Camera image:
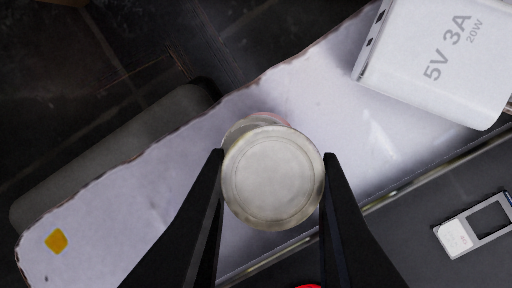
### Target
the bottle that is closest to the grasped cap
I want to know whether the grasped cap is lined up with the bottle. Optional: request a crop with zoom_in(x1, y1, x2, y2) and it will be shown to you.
zoom_in(180, 70, 390, 280)
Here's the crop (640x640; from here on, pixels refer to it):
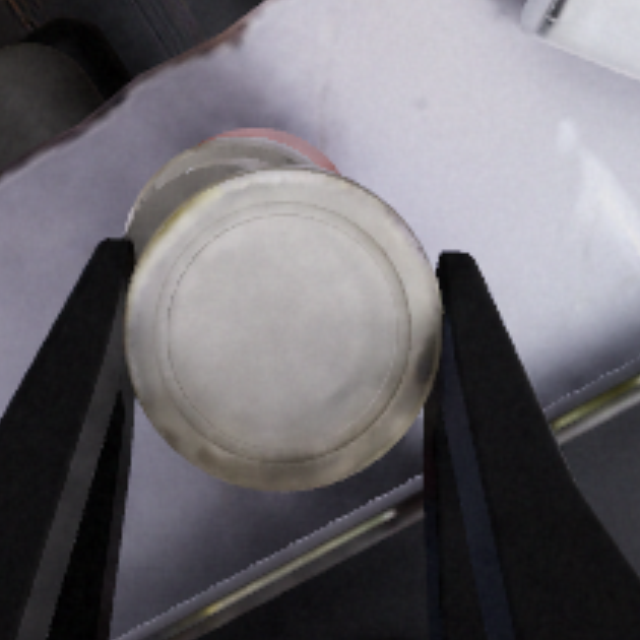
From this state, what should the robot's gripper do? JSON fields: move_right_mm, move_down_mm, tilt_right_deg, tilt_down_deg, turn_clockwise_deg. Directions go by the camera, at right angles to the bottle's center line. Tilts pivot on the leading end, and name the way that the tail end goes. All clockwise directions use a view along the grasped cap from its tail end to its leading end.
{"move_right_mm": -6.6, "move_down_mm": -3.2, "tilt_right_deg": -4, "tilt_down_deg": 4, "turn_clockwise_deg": 0}
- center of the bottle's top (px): (226, 276)
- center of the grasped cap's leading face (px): (282, 315)
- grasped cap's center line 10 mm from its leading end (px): (281, 332)
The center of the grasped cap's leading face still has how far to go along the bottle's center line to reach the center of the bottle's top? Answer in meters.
Hard to tell when looking along the axis: roughly 0.0000 to 0.0080 m. A look from the side would help.
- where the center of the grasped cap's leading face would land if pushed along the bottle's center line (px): (285, 306)
